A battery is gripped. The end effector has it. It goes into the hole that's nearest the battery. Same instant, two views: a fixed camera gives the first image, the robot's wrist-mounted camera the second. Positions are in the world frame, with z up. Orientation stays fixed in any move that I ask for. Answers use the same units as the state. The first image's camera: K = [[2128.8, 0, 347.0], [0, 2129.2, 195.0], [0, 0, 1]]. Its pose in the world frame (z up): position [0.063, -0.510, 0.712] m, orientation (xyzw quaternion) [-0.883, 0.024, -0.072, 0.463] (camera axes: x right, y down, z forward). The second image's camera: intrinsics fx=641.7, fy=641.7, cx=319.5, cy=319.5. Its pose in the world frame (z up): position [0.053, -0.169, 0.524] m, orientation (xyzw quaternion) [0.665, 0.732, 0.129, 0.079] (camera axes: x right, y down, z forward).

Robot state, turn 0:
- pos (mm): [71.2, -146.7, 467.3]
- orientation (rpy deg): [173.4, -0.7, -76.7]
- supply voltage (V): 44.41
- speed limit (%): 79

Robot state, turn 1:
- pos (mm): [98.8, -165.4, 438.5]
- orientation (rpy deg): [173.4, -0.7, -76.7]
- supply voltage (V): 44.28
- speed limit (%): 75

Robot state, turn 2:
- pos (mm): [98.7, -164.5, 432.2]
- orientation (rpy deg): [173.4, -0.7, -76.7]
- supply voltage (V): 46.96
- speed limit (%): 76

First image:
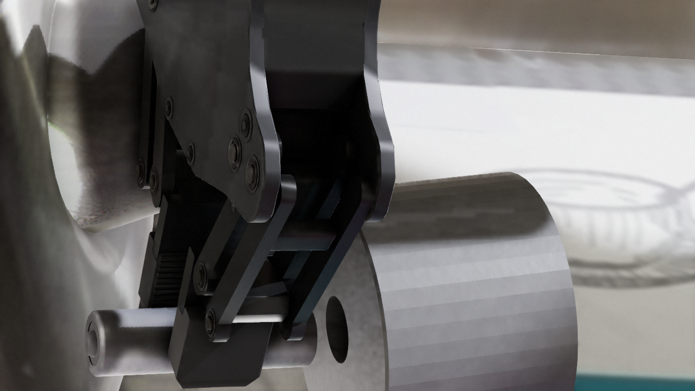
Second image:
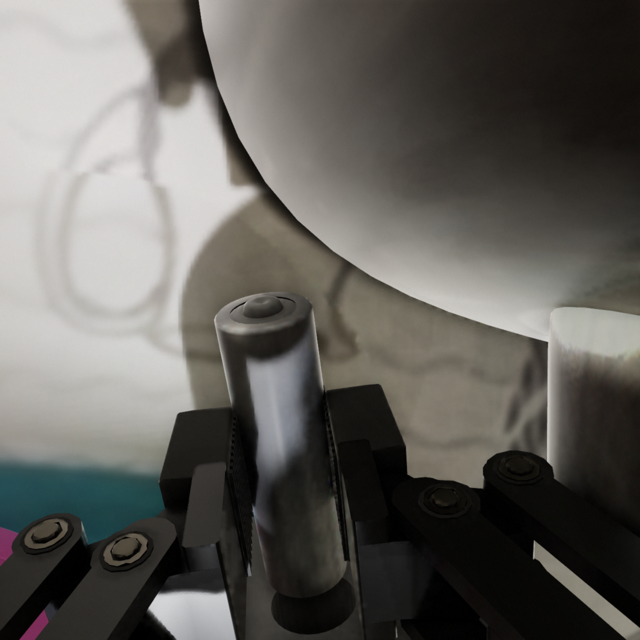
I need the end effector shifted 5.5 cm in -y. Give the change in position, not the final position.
[0.0, -55.0, 0.0]
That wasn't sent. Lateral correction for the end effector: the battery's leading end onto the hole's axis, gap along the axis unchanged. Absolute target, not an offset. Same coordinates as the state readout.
[98.6, -164.2, 432.2]
